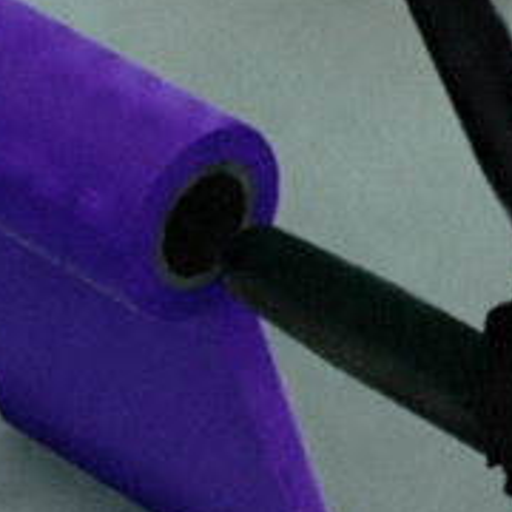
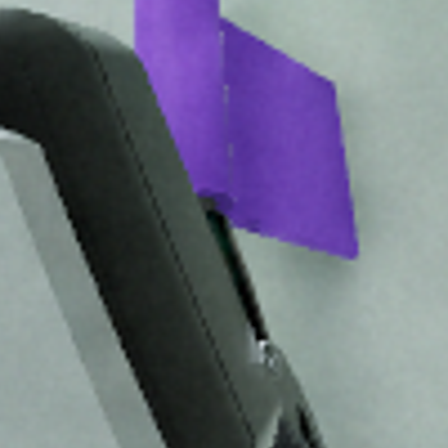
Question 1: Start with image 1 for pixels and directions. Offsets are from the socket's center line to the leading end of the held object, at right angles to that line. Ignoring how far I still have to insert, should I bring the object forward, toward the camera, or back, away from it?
I should bring it forward.

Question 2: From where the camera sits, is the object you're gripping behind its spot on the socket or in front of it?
Behind

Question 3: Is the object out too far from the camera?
Yes

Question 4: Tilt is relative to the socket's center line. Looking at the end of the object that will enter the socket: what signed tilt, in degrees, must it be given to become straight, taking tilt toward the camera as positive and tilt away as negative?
-14°

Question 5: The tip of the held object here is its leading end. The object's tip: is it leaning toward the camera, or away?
toward

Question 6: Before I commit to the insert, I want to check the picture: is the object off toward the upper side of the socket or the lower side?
It's off toward the lower side in the picture.

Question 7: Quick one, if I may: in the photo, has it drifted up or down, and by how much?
Down, 0.7 mm
